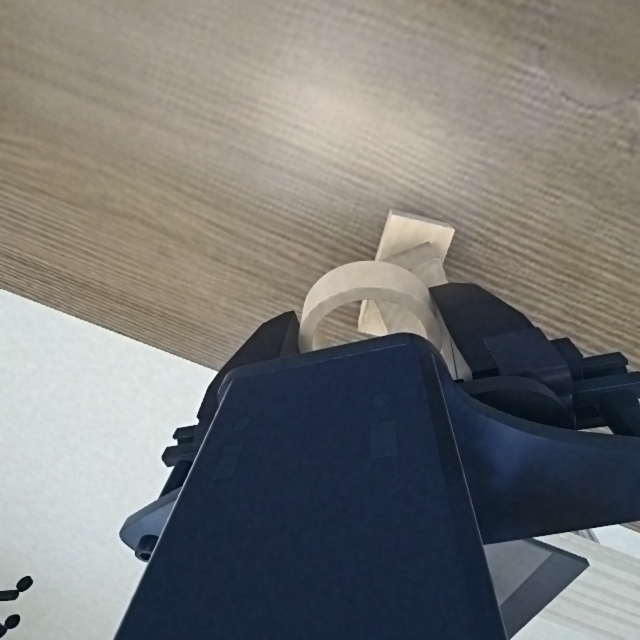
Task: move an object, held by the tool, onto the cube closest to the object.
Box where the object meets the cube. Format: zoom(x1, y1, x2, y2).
zoom(230, 220, 510, 500)
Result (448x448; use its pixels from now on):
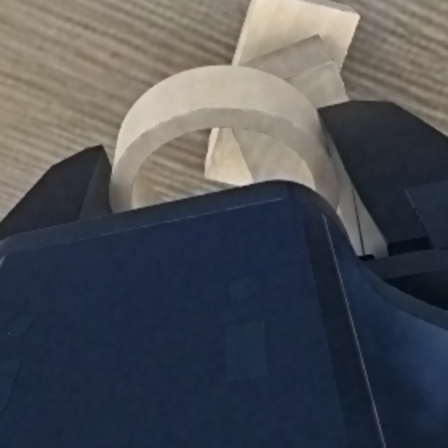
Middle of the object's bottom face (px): (219, 155)
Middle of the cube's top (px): (295, 132)
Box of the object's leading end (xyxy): [117, 64, 325, 229]
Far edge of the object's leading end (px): (231, 230)
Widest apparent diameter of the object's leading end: 209 px
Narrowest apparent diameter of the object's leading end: 165 px
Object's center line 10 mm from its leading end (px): (221, 185)
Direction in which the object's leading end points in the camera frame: [0.06, -0.59, 0.80]
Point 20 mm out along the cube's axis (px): (303, 164)
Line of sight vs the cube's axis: 21°
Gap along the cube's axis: 0.0312 m
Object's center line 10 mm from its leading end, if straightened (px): (218, 175)
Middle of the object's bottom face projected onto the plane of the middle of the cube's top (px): (222, 107)
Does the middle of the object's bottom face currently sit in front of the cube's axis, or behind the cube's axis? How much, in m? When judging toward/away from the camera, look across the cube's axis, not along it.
0.0090 m in front
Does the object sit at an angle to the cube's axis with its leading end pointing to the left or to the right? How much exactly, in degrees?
1° left
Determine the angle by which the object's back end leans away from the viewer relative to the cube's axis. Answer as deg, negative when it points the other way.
14
